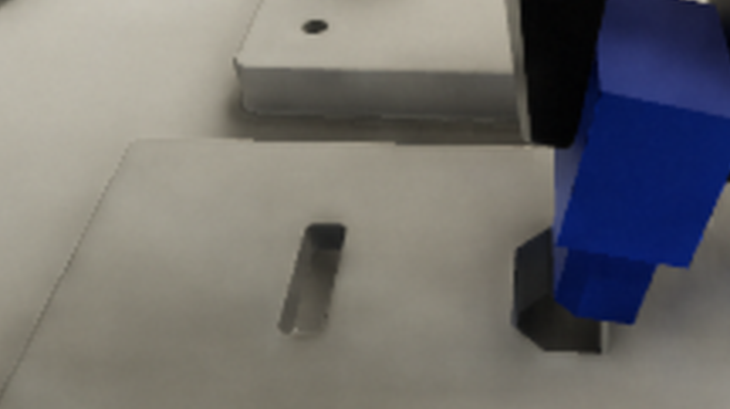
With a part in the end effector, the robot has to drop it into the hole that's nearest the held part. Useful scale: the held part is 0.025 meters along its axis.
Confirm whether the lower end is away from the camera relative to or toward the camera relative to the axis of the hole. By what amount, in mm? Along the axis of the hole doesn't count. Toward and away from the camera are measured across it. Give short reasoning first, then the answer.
Lower end at (590,265), hole at (561,285)
Gap along the axis ≈ 2.7 mm
Pushed straight in, it lands at (589,283)
Its miss has a component of 3.7 px away from the camera
Scale that way ≈ 6.62 px/mm
Offset = 3.7 / 6.62 = 0.6 mm
Final answer: Away, 0.6 mm

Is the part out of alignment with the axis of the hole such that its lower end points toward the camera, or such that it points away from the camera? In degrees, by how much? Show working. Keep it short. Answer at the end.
If it were straight, the part would be seen about 46° from end-on
It's seen about 52° from end-on
Its rear end leans 52 - 46 = 6° away from the camera, so its lower end points toward the camera
Final answer: Toward, 6°

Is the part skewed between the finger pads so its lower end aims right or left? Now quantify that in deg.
0°

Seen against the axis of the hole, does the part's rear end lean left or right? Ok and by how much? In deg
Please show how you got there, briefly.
Lower end at (590,265)
20 mm back along its center line: (646,98)
If it were straight, that would be at (601,102)
The difference has a component of 45.1 px right
At about 11.21 px/mm, that's 45.1 / 11.21 = 4.0 mm
Its rear end leans asin(4.0 / 20) = 12° that way, so its lower end points left
Final answer: Right, 12°
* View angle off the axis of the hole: 44°
